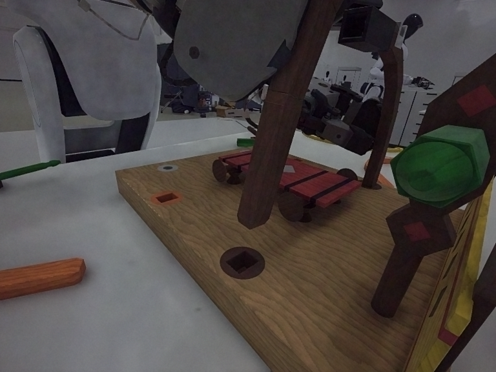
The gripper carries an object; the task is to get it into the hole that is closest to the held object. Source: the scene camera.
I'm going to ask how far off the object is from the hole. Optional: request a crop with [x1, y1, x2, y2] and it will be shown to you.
[120, 100, 370, 350]
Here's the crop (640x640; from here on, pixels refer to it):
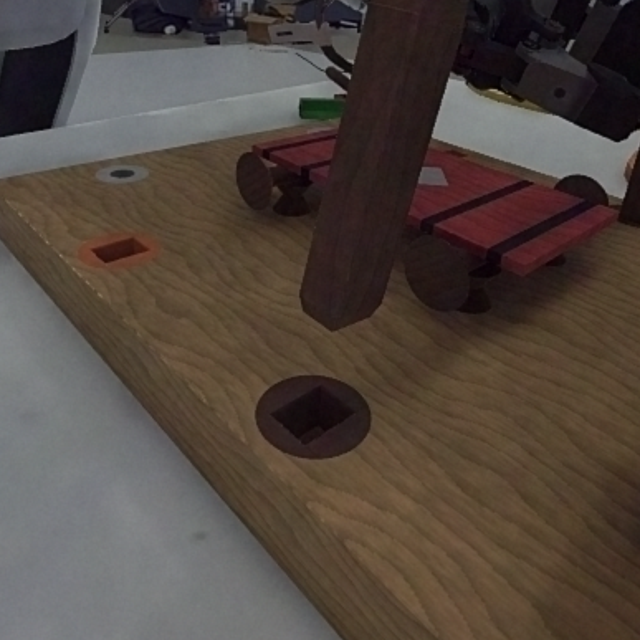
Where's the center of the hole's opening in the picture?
(313, 413)
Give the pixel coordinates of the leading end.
(336, 315)
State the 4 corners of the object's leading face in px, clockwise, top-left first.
(299, 311), (341, 297), (373, 318), (331, 335)
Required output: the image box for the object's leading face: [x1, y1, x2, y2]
[299, 297, 373, 335]
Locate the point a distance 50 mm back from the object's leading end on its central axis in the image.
(399, 81)
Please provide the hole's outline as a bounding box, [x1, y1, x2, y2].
[272, 386, 354, 444]
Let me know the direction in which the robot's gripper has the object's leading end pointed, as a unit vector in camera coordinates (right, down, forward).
[-0.22, 0.91, 0.35]
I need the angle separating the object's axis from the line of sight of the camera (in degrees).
61°
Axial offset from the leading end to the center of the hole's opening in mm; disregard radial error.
31 mm
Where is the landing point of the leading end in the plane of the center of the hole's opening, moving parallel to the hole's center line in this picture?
(327, 426)
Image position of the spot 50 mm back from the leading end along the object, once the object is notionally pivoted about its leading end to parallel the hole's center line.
(357, 77)
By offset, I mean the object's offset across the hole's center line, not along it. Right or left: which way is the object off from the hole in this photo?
It's off to the right.
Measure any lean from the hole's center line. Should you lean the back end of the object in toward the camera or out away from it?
toward
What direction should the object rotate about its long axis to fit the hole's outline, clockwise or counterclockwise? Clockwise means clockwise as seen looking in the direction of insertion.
Clockwise
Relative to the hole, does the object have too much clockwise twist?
No.
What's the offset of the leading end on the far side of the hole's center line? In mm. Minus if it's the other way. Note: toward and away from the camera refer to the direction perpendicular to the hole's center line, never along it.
-4
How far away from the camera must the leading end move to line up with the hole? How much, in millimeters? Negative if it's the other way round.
4
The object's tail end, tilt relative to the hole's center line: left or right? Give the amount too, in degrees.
Right, 9°
